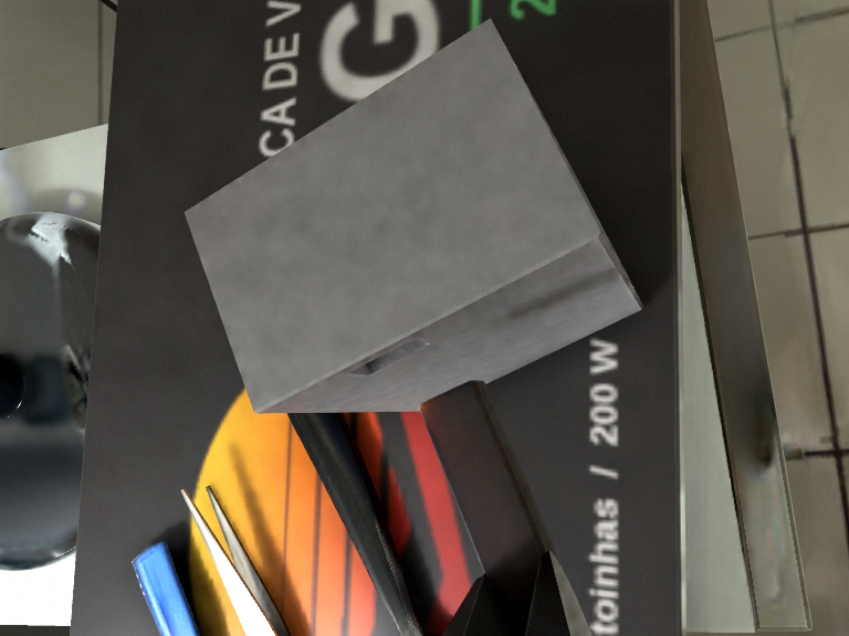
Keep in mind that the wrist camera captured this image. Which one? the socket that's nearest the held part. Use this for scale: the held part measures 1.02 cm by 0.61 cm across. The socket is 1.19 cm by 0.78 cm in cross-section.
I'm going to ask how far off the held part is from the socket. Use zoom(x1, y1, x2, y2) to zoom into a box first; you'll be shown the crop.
zoom(240, 230, 640, 630)
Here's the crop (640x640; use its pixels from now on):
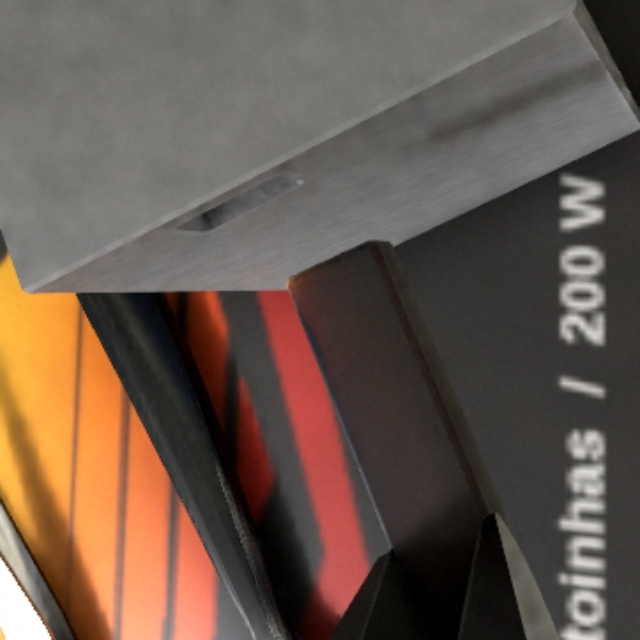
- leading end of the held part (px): (337, 258)
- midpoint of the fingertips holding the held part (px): (456, 534)
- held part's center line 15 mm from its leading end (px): (396, 404)
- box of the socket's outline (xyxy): [172, 174, 306, 232]
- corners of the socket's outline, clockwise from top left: (172, 229), (277, 174), (306, 181), (206, 232)
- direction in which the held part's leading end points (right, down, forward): [-0.37, -0.90, 0.25]
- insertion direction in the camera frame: [-0.38, -0.89, 0.26]
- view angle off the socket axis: 77°
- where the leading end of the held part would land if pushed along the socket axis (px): (305, 184)
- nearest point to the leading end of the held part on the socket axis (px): (272, 281)

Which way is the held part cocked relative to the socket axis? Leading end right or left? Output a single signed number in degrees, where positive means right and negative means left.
1

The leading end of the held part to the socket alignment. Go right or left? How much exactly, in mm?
6.7 mm left
